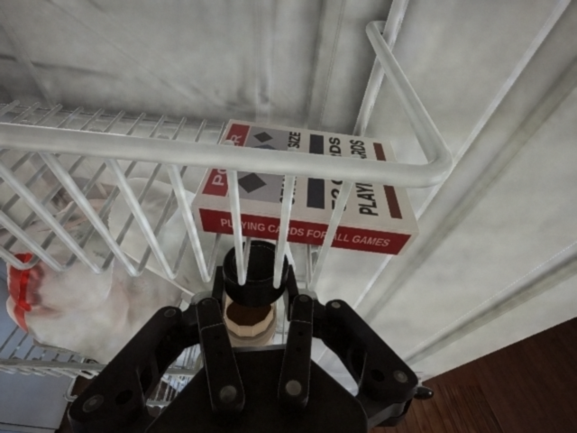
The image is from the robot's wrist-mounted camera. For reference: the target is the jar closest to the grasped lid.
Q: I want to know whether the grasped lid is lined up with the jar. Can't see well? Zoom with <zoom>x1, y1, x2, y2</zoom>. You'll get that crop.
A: <zoom>180, 220, 300, 340</zoom>
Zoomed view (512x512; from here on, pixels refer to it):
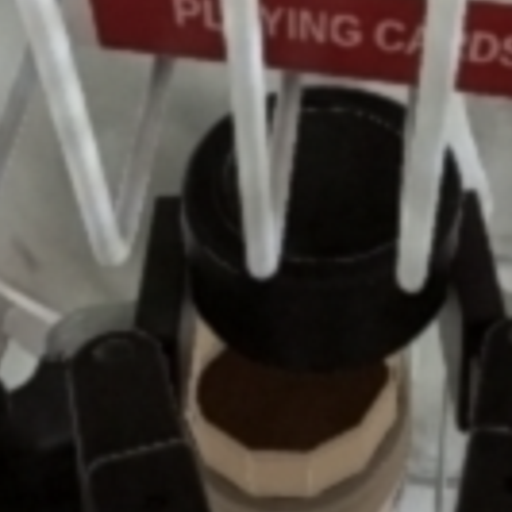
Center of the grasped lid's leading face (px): (321, 260)
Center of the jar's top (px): (291, 348)
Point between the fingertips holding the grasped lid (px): (320, 236)
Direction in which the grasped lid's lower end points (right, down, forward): [-0.09, 0.80, 0.59]
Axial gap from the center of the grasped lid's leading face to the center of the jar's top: 12.2 mm
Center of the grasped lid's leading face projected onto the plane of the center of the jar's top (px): (321, 294)
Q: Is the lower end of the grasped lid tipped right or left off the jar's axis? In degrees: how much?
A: Left, 1°
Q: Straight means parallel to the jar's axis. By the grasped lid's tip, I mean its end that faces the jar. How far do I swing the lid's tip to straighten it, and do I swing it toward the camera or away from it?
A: 11°, away from the camera
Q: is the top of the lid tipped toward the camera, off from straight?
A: no
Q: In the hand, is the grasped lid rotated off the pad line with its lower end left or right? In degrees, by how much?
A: Right, 1°
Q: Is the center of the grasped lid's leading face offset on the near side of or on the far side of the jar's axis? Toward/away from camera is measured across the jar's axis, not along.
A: Far side
